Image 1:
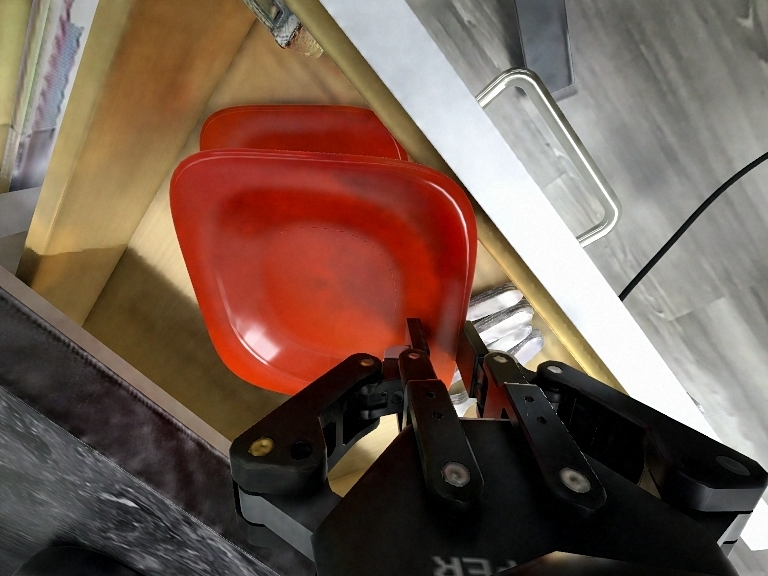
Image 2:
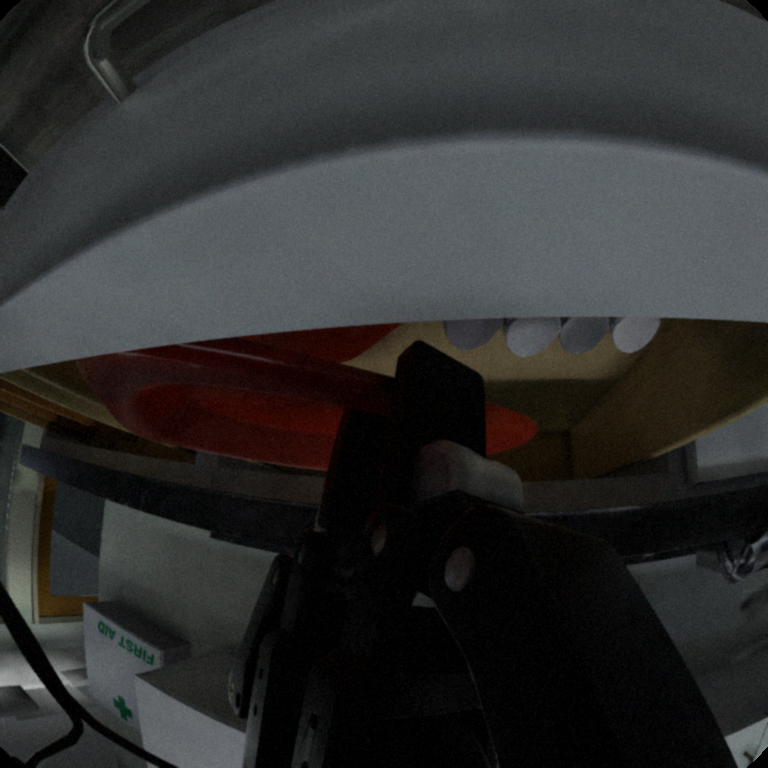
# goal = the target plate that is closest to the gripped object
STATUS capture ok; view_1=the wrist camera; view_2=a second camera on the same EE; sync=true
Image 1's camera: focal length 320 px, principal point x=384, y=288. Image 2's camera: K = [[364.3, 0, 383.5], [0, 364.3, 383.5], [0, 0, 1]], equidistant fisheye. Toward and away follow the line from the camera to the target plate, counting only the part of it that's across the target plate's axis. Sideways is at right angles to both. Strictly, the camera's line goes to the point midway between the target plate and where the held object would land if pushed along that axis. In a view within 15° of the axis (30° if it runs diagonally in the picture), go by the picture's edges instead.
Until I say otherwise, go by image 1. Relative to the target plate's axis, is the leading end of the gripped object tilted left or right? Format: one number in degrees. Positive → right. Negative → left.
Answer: -1
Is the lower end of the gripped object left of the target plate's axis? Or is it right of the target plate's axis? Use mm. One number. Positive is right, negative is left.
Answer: 45.8
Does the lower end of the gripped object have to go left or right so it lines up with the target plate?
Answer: Left
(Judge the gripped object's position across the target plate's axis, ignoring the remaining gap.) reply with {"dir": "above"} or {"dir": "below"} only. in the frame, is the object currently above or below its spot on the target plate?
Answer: {"dir": "below"}
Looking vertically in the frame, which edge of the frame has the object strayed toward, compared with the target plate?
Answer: The bottom edge
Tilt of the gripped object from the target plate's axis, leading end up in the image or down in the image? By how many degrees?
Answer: Up, 1 deg
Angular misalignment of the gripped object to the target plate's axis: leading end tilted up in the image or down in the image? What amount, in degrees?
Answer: Up, 1 deg
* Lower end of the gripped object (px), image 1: x=327, y=293
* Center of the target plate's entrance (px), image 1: x=303, y=225
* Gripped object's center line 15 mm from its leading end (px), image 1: x=317, y=308
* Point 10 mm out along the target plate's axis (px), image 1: x=297, y=229
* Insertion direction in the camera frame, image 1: [0.22, -0.48, 0.85]
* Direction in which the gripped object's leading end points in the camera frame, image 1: [0.20, -0.50, 0.84]
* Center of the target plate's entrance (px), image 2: x=269, y=301
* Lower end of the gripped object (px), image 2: x=293, y=407
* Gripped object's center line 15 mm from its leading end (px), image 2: x=289, y=443
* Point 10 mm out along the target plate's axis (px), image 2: x=266, y=315
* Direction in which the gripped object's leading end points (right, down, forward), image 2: [0.04, -0.94, 0.35]
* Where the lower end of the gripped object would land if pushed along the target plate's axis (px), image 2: x=318, y=265
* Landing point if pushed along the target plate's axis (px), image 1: x=362, y=247
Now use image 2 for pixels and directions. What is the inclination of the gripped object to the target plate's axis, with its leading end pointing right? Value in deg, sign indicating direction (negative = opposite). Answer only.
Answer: -1
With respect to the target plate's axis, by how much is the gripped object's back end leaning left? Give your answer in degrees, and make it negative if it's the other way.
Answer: -1
